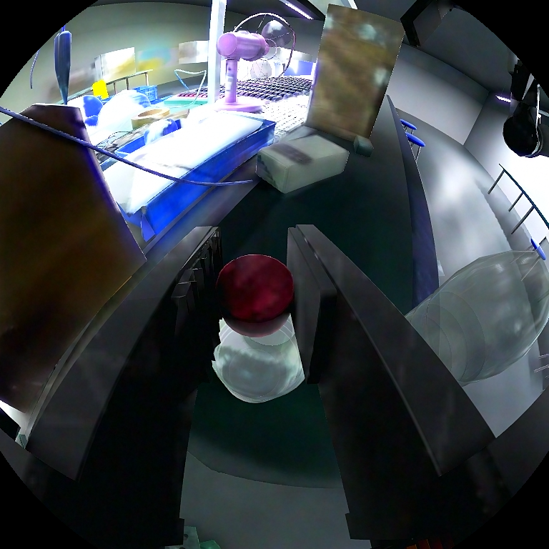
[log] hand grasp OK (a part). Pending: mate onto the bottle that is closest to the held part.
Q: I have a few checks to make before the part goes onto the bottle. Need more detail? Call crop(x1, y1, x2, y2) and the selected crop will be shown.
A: crop(190, 240, 350, 400)
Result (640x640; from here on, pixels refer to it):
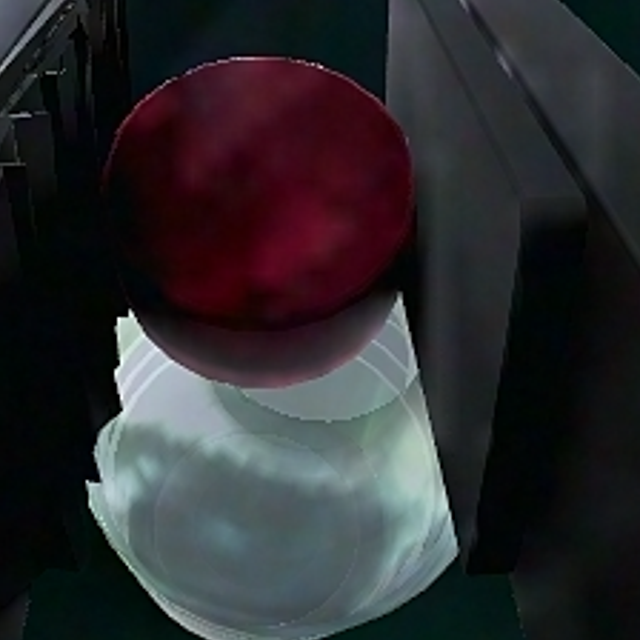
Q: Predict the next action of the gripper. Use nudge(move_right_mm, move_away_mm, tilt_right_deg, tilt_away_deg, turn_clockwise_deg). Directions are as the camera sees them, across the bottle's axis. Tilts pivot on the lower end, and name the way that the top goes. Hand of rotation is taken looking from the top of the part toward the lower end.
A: nudge(6.3, -0.9, 4, 0, 0)
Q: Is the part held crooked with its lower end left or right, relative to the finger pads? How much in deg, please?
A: 0°
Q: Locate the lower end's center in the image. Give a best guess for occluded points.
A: [261, 258]
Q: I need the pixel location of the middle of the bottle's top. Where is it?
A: [320, 311]
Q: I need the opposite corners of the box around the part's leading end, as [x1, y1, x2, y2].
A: [122, 143, 402, 391]
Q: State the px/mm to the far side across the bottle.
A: 9.5
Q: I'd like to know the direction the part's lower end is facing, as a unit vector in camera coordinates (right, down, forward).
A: [-0.05, 0.57, 0.82]
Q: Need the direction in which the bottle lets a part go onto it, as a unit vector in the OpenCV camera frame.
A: [-0.12, 0.56, 0.82]
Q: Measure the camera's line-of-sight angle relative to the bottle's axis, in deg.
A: 24
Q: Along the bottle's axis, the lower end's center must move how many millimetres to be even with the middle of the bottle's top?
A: 7.1 mm
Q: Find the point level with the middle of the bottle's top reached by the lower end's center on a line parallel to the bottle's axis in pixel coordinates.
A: [258, 291]
